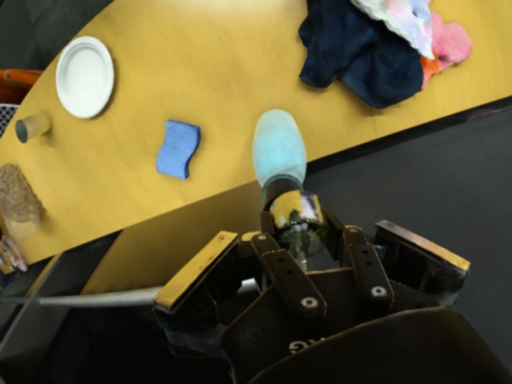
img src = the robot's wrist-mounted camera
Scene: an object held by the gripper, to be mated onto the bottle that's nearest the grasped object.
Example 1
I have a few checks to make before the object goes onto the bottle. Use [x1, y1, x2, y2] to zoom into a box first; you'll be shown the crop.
[240, 140, 370, 270]
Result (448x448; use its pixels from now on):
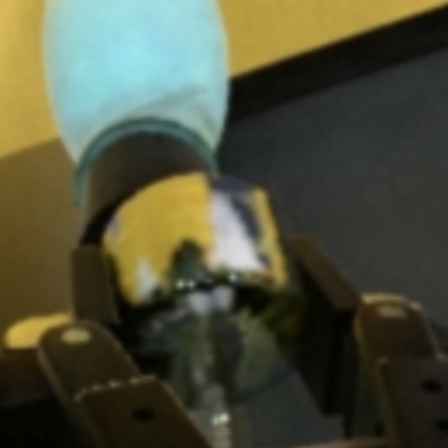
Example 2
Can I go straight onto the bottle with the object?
Not yet. Tilt the object's rear end 7° to the near side, pivoting on its leading end. Move the object 9.0 mm left and 7.9 mm to the far side. Then slide it straight on.
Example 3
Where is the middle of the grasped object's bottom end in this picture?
(193, 246)
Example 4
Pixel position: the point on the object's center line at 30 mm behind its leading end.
(214, 353)
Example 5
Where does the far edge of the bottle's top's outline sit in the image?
(160, 310)
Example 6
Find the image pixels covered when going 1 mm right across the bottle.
4.4
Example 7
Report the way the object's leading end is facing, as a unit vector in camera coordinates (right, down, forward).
[0.00, -0.60, 0.80]
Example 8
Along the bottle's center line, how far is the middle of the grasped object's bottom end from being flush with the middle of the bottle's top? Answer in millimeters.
10.0 mm
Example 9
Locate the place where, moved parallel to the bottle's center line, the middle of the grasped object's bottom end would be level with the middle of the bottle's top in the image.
(189, 220)
